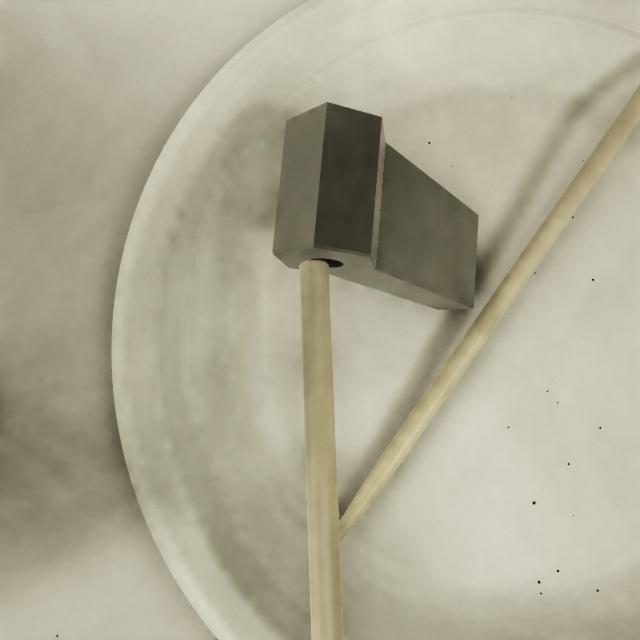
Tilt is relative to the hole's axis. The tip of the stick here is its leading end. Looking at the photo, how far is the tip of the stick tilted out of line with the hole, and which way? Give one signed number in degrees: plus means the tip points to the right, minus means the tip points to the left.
-7°

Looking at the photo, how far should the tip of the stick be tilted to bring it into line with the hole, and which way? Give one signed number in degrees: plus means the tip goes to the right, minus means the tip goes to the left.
7°

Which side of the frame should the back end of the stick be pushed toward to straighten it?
Left

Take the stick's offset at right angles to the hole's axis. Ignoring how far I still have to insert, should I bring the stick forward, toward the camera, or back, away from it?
I should bring it back.

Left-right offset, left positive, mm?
2.4 mm

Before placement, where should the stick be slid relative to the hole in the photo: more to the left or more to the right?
It should be slid more to the right.

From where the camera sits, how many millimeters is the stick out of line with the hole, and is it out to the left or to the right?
2.4 mm, to the left
